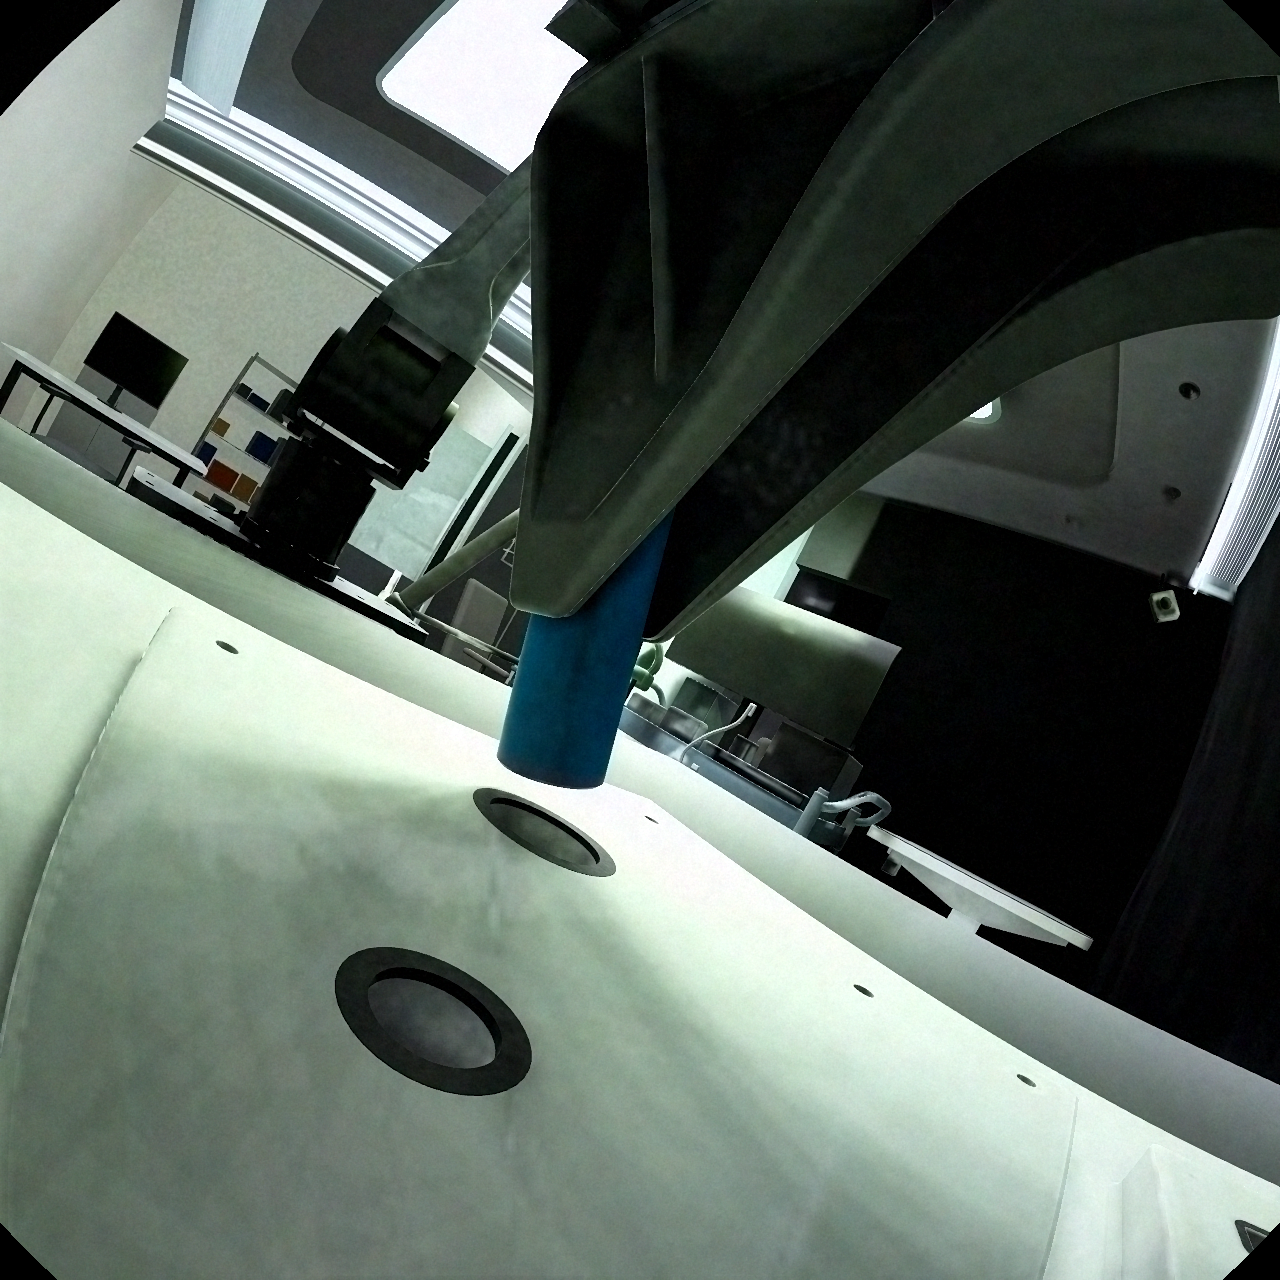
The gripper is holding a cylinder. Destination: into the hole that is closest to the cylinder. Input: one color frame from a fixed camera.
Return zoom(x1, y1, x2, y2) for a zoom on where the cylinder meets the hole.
zoom(350, 530, 750, 930)
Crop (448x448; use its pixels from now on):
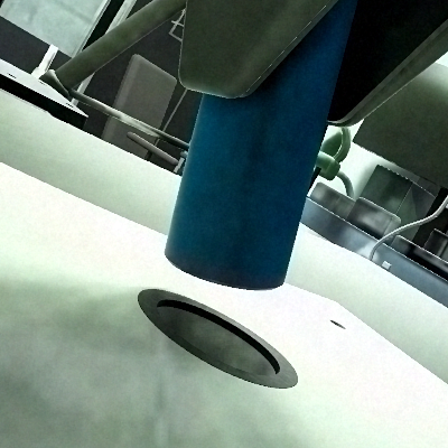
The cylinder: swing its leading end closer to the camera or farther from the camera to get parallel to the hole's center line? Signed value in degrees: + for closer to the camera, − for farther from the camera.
4
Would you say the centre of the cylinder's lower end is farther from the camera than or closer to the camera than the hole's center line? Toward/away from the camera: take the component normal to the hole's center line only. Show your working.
Leading end at (223, 270), hole at (218, 336)
Gap along the axis ≈ 6.7 mm
Pushed straight in, it lands at (199, 313)
Its miss has a component of 10.5 px farther from the camera
Scale that way ≈ 2.1 px/mm
Offset = 10.5 / 2.1 = 5.0 mm
=> Farther
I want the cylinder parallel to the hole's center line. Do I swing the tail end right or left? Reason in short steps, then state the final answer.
Leading end at (223, 270)
20 mm back along its center line: (262, 120)
If it were straight, that would be at (298, 135)
The difference has a component of 38.9 px left
At about 7.84 px/mm, that's 38.9 / 7.84 = 5.0 mm
Its tail end leans asin(5.0 / 20) = 14° that way, so its leading end points right
=> Right
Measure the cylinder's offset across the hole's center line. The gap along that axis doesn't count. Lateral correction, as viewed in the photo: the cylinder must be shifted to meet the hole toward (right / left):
Right
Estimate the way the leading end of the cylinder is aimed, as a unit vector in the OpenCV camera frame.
[-0.26, 0.97, -0.01]
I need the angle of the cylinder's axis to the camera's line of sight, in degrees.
76 deg
